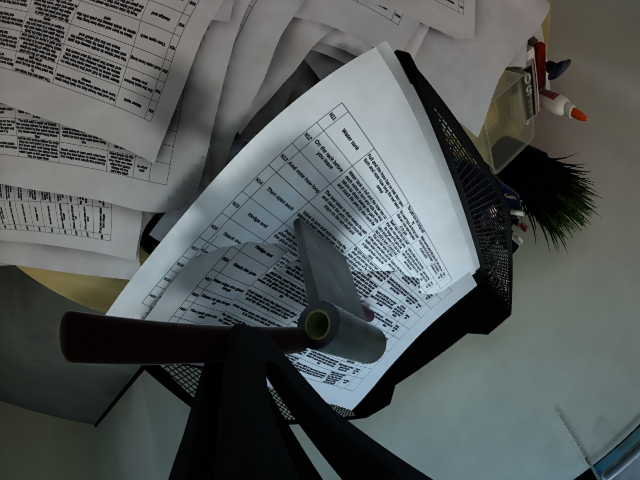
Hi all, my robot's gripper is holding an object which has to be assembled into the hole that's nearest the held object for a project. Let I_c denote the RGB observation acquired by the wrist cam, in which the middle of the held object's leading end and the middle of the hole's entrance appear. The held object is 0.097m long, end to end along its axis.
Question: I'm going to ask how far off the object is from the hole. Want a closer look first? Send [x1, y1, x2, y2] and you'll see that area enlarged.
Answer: [250, 270, 360, 380]
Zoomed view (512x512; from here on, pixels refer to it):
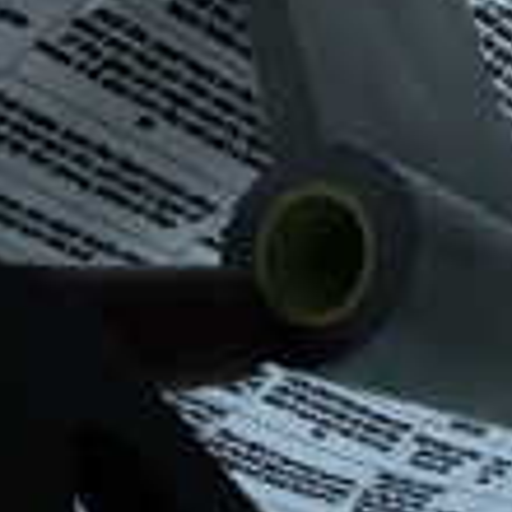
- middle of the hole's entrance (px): (313, 253)
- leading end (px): (231, 323)
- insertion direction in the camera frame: [0.55, 0.45, 0.71]
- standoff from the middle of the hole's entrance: 1 mm
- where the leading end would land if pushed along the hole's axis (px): (238, 325)

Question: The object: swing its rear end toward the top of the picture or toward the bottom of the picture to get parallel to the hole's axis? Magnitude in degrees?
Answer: up, 11 degrees

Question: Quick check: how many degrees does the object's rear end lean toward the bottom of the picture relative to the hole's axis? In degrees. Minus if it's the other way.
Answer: 11

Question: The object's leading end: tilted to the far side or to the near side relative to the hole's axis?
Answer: far side

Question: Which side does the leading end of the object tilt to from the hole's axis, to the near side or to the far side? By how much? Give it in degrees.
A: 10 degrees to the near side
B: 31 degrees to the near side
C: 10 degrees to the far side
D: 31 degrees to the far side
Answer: C

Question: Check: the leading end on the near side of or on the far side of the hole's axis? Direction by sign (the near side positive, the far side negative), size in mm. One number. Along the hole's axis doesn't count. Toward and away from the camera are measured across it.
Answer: -5
